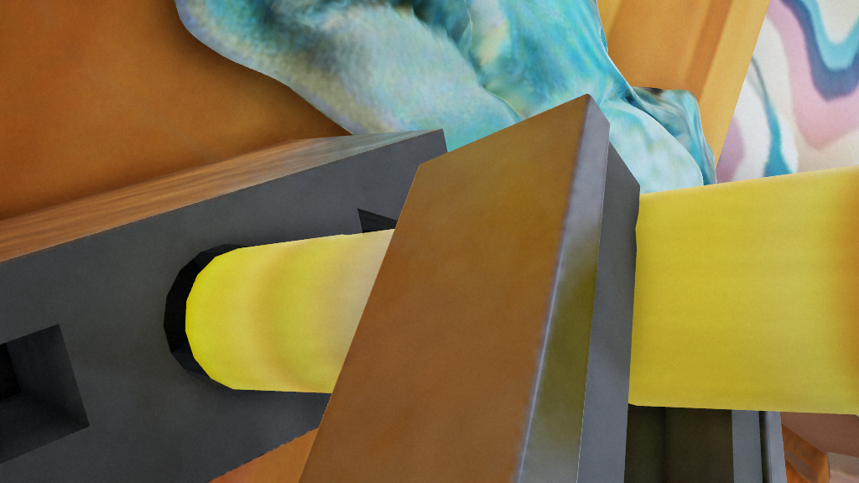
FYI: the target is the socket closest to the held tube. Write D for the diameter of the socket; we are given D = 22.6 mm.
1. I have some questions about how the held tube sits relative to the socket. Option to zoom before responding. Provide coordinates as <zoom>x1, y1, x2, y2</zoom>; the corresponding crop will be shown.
<zoom>100, 190, 370, 460</zoom>
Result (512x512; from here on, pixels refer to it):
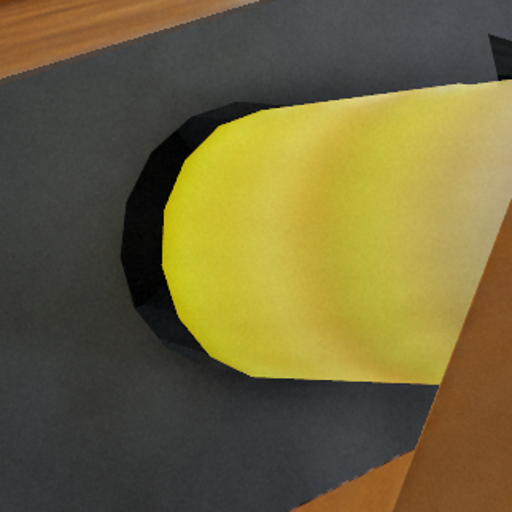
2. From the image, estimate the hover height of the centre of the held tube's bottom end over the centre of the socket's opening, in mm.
4.4
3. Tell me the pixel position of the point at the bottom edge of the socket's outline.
(218, 370)
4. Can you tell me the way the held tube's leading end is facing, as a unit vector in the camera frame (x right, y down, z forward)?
[-0.71, 0.08, 0.70]
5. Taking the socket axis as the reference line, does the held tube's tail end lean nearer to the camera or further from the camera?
further
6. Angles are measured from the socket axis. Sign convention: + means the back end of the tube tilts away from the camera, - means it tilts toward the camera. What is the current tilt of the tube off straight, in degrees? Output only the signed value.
+4
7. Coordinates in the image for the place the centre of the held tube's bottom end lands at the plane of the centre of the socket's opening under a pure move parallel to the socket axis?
(250, 238)
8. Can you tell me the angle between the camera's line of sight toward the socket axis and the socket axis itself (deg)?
29
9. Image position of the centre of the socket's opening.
(248, 236)
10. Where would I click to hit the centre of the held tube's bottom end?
(276, 243)
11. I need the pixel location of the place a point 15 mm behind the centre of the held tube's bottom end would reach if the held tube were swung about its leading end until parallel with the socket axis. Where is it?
(372, 263)
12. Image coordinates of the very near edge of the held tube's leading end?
(159, 218)
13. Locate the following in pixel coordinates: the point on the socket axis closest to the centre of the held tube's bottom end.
(273, 241)
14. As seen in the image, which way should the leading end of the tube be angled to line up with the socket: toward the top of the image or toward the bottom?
top
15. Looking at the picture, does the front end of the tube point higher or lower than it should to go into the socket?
lower
